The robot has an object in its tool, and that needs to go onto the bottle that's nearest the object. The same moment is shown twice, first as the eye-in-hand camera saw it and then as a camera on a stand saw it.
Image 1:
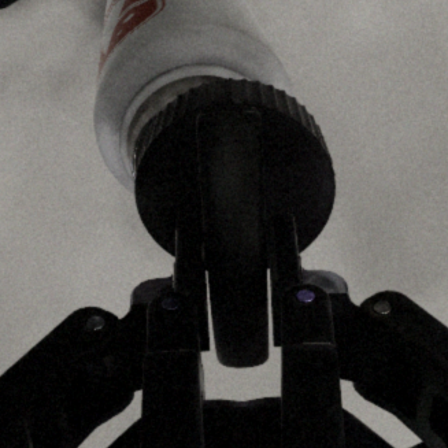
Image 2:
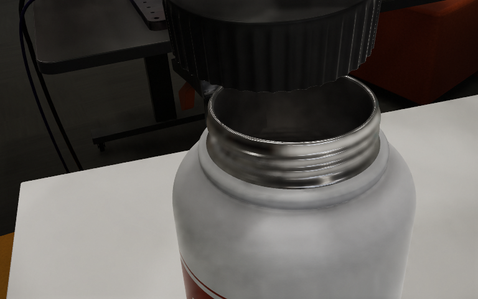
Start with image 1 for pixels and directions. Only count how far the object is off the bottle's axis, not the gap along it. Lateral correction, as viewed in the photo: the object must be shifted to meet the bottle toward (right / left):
Left
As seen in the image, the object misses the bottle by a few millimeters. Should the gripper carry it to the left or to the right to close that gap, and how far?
To the left, 10.9 mm
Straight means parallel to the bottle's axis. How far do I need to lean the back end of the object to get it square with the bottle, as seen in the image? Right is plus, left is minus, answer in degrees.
7°
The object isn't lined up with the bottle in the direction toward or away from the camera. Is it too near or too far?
Too near
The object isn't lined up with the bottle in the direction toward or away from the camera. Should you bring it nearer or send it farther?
Farther
